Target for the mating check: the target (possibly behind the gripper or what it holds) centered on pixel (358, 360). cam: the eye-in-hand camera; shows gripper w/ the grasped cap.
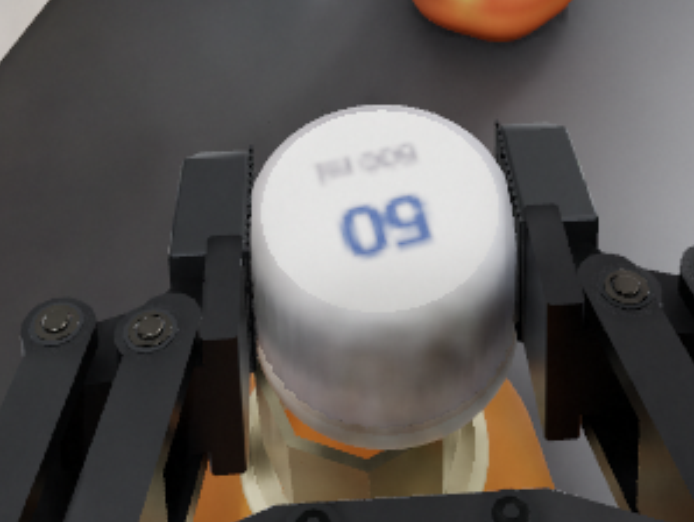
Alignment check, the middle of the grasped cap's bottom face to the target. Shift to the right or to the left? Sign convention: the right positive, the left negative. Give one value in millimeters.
-3.6
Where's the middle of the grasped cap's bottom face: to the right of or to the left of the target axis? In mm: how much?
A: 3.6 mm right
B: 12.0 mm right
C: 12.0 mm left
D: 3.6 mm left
A
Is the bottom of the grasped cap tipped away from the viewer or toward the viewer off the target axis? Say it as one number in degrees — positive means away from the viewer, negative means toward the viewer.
-4.0
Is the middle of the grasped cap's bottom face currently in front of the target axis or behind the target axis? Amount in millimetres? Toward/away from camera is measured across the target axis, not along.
behind, 0.3 mm
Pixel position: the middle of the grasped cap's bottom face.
(385, 318)
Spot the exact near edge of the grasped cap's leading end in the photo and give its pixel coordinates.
(393, 451)
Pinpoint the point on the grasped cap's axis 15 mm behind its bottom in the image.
(381, 236)
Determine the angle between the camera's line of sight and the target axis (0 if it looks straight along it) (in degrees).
29.7 degrees
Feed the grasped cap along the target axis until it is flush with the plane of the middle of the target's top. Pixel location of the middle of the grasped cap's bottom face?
(387, 357)
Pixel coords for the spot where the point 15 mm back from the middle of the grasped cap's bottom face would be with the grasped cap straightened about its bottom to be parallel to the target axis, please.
(383, 244)
